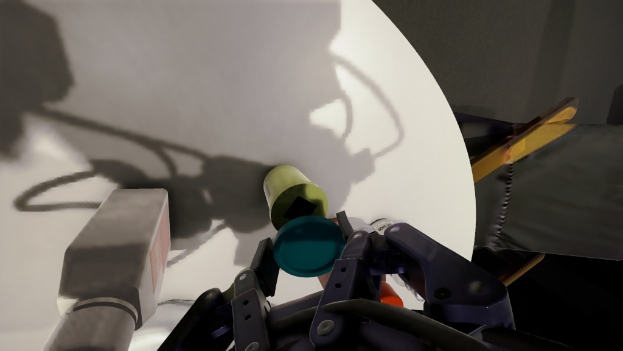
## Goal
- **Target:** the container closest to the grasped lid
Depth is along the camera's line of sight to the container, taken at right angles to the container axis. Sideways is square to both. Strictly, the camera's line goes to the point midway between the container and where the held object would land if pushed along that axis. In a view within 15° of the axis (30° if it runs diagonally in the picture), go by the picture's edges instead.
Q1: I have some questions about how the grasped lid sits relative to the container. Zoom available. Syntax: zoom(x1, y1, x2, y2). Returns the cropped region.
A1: zoom(240, 140, 390, 290)
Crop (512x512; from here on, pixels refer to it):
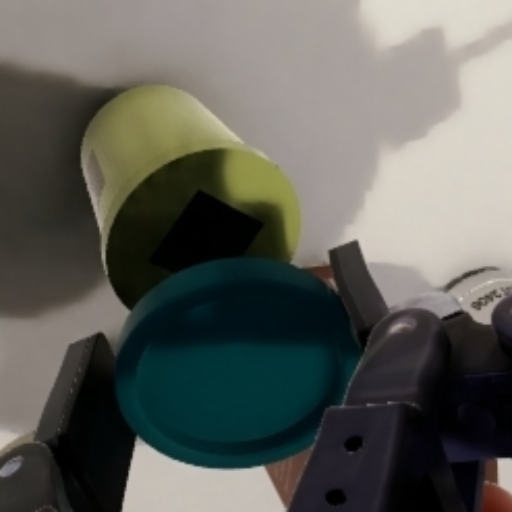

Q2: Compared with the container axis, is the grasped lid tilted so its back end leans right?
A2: no

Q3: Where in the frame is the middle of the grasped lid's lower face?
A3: [237, 356]

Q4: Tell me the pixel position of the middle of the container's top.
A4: [207, 242]

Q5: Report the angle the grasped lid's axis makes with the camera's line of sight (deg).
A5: 43°

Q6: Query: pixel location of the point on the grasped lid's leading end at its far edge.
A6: [281, 434]

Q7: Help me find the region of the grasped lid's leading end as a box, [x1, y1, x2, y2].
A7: [115, 257, 356, 444]

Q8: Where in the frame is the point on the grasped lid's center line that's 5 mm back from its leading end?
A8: [239, 373]

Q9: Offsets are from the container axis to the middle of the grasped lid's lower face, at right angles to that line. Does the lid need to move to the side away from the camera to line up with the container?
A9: No

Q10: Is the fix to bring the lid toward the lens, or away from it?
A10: Toward the lens, 14.5 mm.

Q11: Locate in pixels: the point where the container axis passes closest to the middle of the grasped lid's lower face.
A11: [238, 292]

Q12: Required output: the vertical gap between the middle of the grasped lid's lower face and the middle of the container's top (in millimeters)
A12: 19.9 mm
